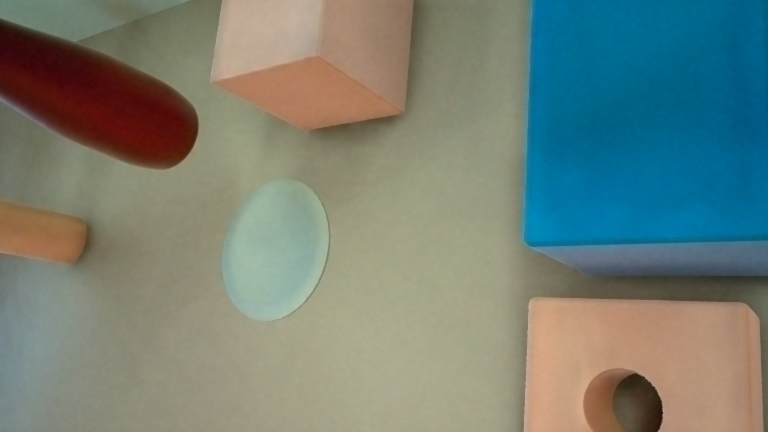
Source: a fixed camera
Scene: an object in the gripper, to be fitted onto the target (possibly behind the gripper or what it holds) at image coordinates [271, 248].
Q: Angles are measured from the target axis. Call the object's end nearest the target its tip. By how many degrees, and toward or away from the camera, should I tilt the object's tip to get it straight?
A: 10 degrees, toward the camera.

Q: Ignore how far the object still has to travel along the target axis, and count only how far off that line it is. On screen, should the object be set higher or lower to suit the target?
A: lower

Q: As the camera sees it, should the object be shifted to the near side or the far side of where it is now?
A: the near side

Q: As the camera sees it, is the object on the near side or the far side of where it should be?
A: the far side
